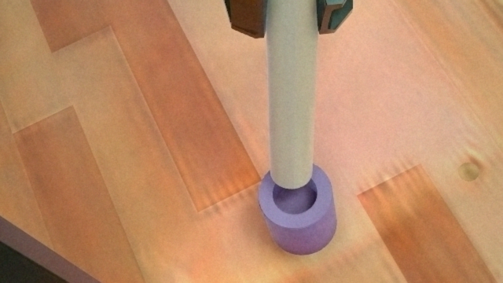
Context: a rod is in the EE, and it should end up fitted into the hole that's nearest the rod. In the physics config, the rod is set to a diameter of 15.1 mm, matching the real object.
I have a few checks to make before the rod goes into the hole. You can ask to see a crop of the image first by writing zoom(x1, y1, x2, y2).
zoom(190, 80, 370, 260)
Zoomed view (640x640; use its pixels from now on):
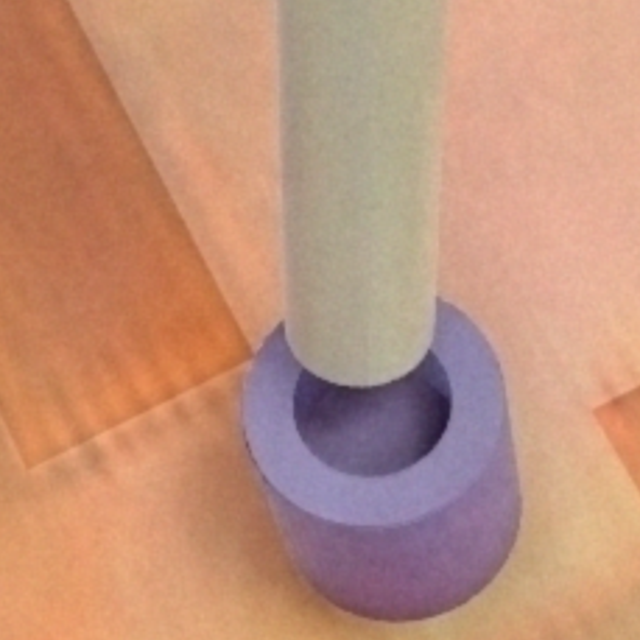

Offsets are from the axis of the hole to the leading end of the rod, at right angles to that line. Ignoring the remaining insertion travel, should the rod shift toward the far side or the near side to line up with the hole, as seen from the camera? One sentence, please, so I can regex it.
It should shift toward the near side.

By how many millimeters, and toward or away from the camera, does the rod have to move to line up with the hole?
6.4 mm toward the camera.

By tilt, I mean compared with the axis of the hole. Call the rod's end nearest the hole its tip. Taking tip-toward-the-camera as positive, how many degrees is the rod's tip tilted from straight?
11 degrees

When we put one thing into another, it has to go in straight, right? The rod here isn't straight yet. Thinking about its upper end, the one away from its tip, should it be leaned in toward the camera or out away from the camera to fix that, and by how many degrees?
In toward the camera, 11 degrees.

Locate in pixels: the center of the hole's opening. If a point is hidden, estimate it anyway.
(372, 401)

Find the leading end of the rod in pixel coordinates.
(359, 327)

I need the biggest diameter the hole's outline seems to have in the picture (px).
161 px

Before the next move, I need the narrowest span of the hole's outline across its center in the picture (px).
147 px

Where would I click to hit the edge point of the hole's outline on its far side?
(353, 330)

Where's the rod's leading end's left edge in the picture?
(286, 340)

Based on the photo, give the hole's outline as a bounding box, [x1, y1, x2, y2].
[293, 328, 451, 477]

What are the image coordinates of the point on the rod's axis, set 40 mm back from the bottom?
(360, 64)

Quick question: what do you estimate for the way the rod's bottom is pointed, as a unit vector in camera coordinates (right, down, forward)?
[0.04, 0.63, 0.78]

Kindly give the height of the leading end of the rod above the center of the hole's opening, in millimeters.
4.3 mm

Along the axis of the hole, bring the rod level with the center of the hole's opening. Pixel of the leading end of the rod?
(363, 344)

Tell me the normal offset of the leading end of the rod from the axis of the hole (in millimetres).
6.4 mm
